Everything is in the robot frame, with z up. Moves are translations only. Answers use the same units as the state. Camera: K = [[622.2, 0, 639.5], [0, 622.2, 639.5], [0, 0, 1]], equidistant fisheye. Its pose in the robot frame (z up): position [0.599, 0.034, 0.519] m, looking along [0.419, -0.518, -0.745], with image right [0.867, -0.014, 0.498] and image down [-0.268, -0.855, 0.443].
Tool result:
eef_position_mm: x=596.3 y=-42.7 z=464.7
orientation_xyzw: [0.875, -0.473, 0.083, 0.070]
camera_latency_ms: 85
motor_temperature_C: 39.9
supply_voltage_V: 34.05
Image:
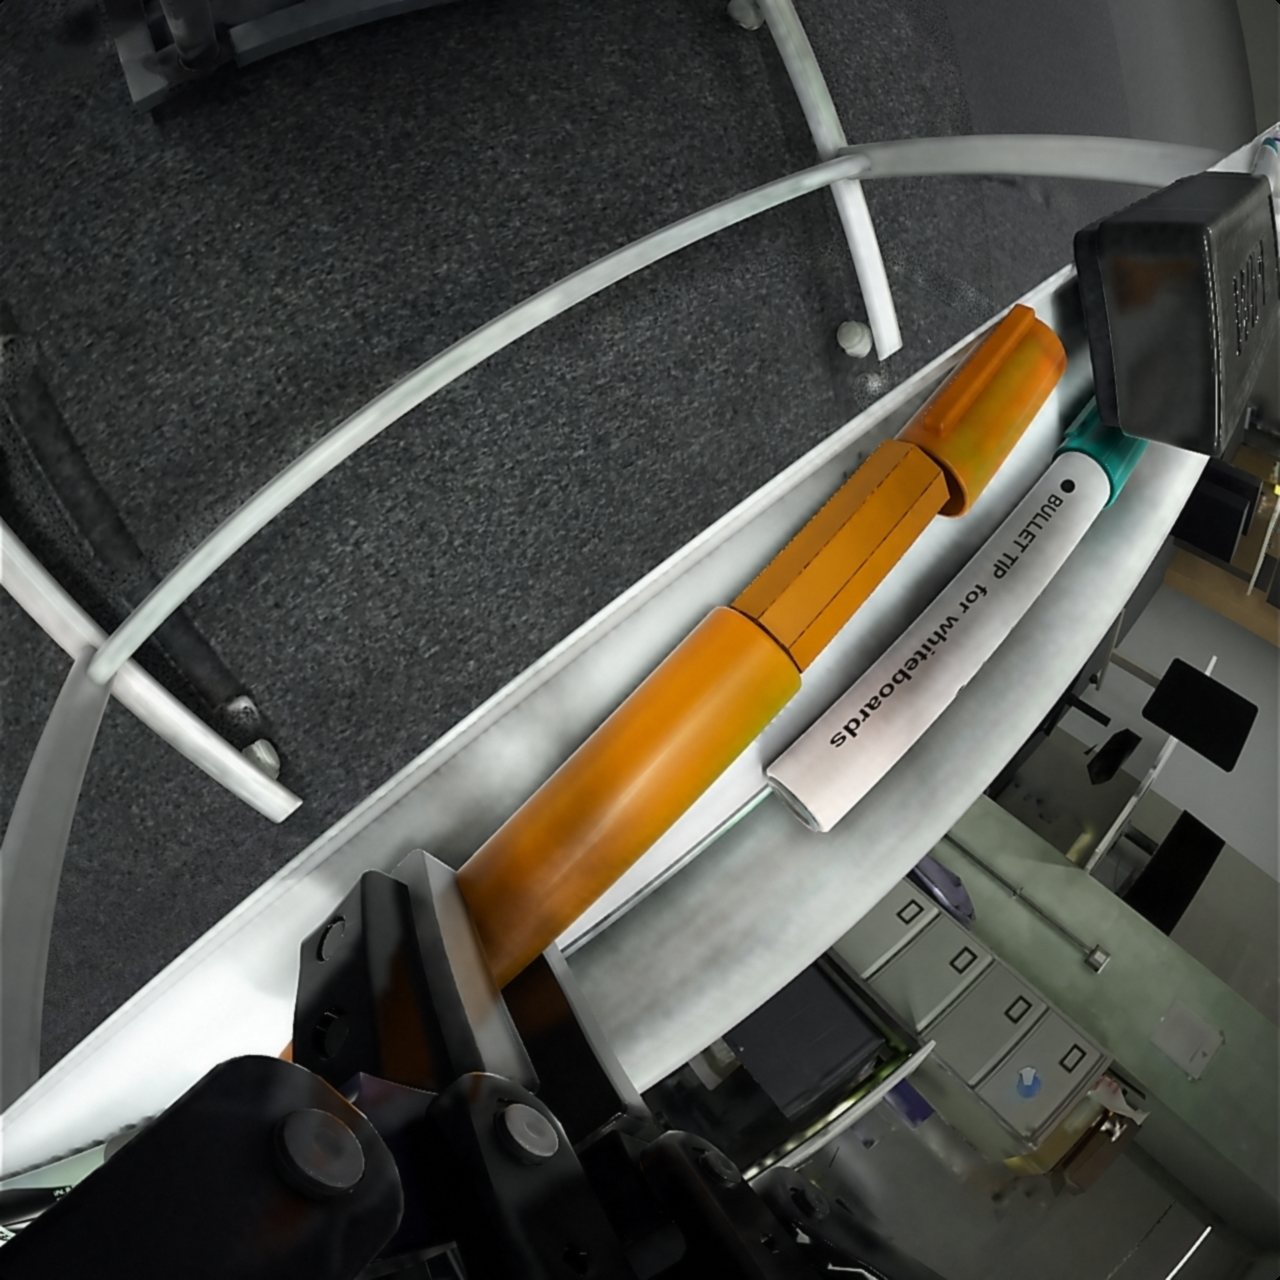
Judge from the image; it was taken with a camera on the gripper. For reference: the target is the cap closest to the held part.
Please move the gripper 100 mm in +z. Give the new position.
x=596.3 y=-42.7 z=564.7

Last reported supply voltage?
34.05 V
